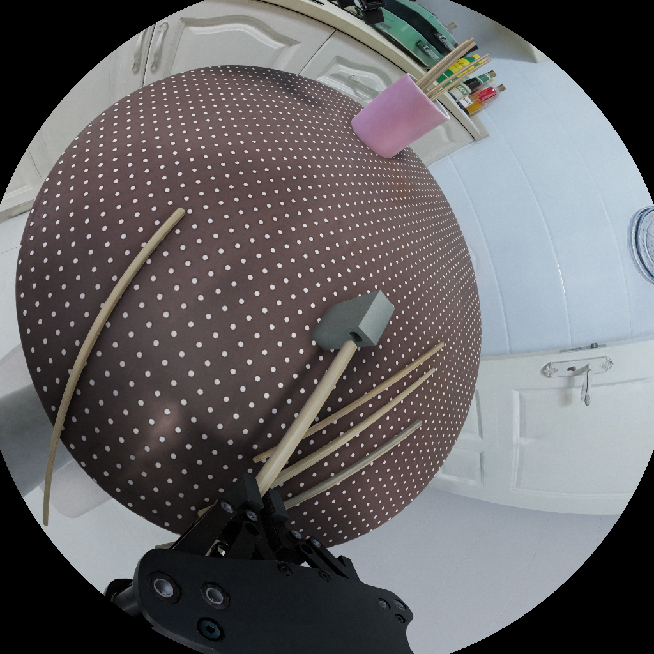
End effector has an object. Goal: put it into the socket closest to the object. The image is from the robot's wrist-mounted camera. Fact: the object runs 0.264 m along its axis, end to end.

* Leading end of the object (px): (352, 343)
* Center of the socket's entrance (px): (354, 336)
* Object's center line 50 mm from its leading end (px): (304, 418)
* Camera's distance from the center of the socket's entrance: 14.1 cm
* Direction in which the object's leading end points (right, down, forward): [0.49, -0.67, 0.56]
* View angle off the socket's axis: 61°
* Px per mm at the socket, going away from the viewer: 0.8
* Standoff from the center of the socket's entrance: 6.3 mm
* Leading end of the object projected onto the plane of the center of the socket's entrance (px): (357, 335)
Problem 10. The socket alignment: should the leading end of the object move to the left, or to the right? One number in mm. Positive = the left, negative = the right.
0.5
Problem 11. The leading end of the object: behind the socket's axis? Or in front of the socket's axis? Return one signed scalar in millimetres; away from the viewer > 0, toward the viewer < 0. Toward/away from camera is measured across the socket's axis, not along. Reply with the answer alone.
-3.2
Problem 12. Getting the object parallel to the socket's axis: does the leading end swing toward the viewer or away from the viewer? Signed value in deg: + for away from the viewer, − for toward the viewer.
-7
